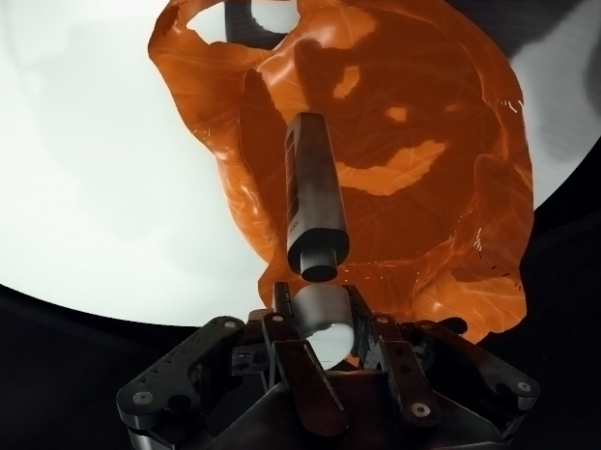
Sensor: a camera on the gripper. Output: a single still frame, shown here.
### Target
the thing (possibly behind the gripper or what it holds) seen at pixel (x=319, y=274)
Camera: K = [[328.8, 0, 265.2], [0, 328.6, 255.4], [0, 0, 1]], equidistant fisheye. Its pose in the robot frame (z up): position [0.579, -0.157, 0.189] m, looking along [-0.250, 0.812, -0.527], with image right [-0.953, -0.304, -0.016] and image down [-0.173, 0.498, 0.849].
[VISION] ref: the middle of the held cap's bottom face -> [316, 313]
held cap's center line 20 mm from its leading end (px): [319, 349]
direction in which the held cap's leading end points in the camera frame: [0.02, -0.70, 0.71]
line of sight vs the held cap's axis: 55°
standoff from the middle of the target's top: 1.74 cm
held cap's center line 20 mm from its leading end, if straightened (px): [318, 353]
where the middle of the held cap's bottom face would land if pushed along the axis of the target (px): [314, 282]
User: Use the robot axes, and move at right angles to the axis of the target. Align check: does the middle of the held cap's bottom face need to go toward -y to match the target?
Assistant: yes
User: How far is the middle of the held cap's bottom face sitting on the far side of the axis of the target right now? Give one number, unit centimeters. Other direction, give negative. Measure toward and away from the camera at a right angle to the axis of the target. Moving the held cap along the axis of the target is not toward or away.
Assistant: 0.80
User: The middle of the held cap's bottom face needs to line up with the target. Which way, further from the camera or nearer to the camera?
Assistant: nearer
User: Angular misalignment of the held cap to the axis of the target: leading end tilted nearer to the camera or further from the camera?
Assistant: further
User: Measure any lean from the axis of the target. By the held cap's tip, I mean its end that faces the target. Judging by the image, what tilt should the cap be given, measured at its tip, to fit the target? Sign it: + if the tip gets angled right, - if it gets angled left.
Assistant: 2°
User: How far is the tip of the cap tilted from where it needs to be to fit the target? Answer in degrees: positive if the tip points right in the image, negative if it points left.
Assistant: -2°
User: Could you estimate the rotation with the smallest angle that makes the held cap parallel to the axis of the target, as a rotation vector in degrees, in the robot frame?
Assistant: [-13, -4, 0]
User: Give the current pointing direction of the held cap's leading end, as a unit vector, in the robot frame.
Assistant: [-0.07, 0.22, -0.97]
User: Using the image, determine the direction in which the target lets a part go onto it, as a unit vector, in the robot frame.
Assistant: [0.00, 0.00, -1.00]
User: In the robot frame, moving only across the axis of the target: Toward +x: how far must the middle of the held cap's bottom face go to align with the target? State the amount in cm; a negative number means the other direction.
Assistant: 0.12
